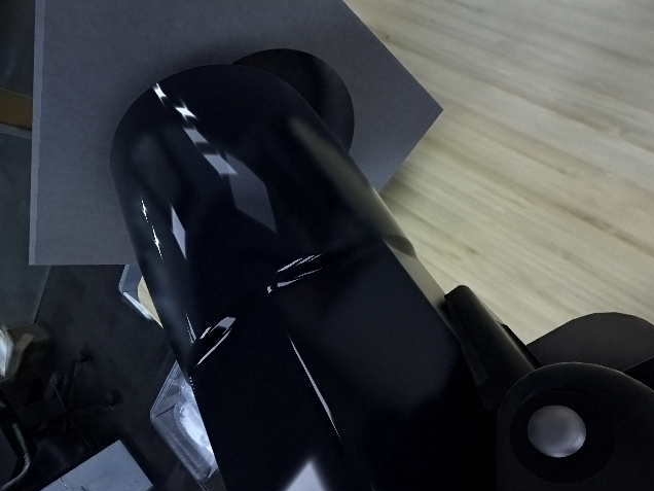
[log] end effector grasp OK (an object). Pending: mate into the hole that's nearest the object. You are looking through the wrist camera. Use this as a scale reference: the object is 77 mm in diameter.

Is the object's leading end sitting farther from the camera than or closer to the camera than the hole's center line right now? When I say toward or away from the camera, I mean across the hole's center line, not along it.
Closer

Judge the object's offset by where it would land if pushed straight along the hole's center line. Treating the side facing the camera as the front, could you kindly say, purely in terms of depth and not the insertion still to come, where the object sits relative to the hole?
In front of it

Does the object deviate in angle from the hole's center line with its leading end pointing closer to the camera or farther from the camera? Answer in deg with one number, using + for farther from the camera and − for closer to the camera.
+1

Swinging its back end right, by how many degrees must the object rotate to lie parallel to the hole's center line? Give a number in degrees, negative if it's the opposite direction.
0

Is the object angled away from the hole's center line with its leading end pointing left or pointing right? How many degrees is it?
0°

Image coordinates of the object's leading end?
x=235, y=176

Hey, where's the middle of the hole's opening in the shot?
x=280, y=152

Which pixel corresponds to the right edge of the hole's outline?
x=352, y=106

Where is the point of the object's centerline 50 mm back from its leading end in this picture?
x=289, y=272

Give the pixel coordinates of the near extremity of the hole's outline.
x=231, y=63

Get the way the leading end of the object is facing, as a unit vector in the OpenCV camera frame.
[-0.49, -0.70, 0.51]

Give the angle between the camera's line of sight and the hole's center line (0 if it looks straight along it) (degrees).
39°

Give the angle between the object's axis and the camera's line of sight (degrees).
38°

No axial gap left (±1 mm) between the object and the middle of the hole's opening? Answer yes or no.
No

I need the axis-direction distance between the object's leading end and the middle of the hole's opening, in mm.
11.8 mm

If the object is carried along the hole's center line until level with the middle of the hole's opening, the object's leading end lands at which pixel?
x=226, y=159

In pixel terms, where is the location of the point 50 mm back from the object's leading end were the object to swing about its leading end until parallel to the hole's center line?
x=290, y=273
